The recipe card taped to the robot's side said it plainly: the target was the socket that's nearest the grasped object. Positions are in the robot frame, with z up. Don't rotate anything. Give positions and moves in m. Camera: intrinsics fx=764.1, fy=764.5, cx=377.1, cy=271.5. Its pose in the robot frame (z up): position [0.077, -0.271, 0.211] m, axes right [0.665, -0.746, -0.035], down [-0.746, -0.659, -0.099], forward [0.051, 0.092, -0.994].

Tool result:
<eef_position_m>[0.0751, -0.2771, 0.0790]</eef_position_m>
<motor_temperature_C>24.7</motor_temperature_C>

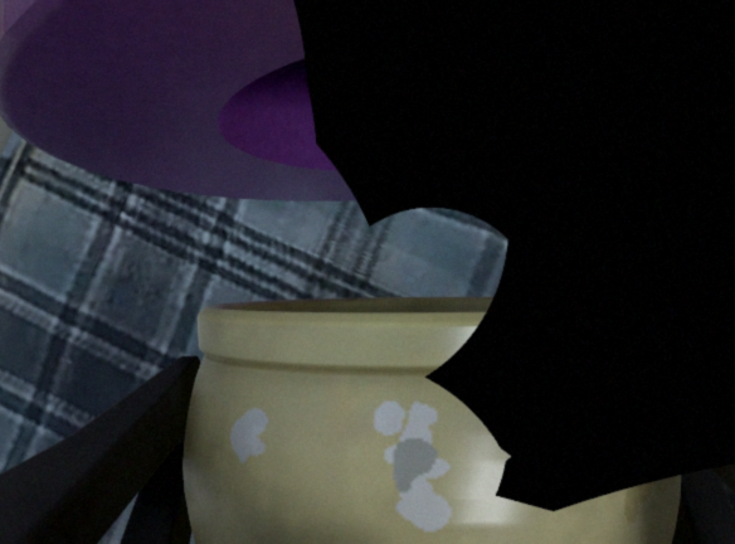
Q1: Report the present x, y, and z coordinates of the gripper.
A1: [0.0751, -0.2771, 0.0790]

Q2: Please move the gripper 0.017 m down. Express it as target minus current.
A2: [0.0000, 0.0000, -0.0170]

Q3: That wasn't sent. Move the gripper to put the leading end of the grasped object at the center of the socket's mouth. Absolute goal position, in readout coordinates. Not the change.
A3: [0.1025, -0.2565, 0.0659]
